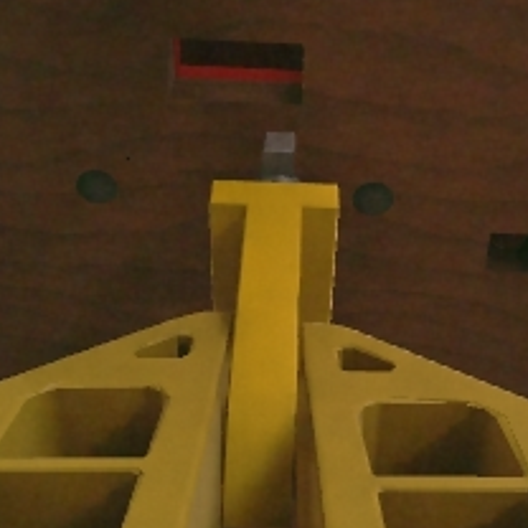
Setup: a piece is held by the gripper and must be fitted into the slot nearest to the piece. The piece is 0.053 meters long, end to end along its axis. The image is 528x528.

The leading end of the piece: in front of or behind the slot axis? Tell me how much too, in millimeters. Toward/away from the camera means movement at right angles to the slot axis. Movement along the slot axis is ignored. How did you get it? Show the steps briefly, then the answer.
Leading end at (278,179), slot at (235,71)
Gap along the axis ≈ 9.3 mm
Pushed straight in, it lands at (281,141)
Its miss has a component of 64.2 px away from the viewer
Scale that way ≈ 6.27 px/mm
Offset = 64.2 / 6.27 = 10.2 mm
Answer: 10.2 mm behind

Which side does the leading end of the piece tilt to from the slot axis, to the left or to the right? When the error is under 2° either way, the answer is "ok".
ok

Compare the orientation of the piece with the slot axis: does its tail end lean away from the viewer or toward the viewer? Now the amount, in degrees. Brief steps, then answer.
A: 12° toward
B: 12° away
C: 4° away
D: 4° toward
Leading end at (278,179)
30 mm back along its center line: (267,359)
If it were straight, that would be at (267,346)
The difference has a component of 13.6 px away from the viewer
At about 6.78 px/mm, that's 13.6 / 6.78 = 2.0 mm
Its tail end leans asin(2.0 / 30) = 4° that way, so its leading end points toward the viewer
Answer: C

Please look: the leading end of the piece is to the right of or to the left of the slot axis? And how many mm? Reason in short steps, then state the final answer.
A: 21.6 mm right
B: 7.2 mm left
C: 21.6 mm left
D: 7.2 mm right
Leading end at (278,179), slot at (235,71)
Gap along the axis ≈ 9.3 mm
Pushed straight in, it lands at (281,141)
Its miss has a component of 53.1 px to the right
Scale that way ≈ 7.33 px/mm
Offset = 53.1 / 7.33 = 7.2 mm
Answer: D

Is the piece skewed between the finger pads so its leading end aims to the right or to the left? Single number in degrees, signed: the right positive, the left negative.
1

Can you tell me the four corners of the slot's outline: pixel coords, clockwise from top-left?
(166,38), (305,45), (302,103), (168,97)

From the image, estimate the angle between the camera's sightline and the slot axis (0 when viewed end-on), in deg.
29
